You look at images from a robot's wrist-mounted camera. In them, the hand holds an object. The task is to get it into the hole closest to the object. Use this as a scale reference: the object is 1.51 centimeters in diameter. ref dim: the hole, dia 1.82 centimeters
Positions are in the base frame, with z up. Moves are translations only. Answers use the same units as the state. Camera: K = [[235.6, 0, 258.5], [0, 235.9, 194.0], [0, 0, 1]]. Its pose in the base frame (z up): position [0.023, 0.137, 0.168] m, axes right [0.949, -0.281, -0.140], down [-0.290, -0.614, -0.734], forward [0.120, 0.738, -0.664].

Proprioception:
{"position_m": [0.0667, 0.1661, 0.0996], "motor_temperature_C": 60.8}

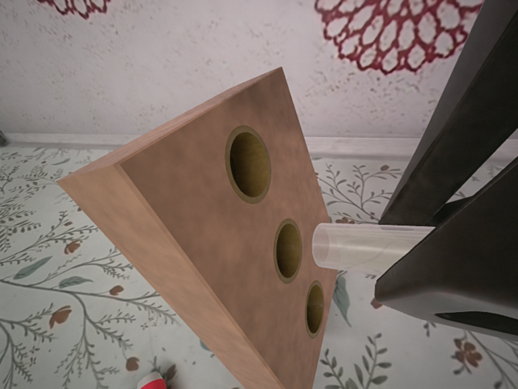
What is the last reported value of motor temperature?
60.8 C

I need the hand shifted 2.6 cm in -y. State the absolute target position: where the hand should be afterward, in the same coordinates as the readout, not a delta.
[0.0667, 0.1401, 0.0996]
